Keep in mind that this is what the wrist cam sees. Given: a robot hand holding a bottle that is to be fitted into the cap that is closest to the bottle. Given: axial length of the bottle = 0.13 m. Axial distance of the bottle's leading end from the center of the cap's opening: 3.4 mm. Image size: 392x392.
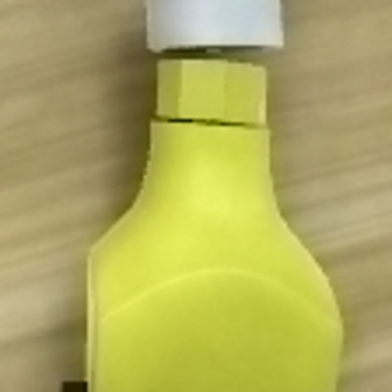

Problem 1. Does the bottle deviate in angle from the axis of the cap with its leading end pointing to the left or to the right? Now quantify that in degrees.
Right, 4.9 degrees
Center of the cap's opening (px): x=216, y=47
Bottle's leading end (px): x=214, y=64
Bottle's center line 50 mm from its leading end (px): x=201, y=308
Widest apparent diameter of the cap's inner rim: 116 px
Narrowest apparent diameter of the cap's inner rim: 4 px
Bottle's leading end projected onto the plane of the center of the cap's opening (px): x=213, y=47
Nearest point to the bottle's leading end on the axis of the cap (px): x=216, y=64
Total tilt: 6.3 degrees
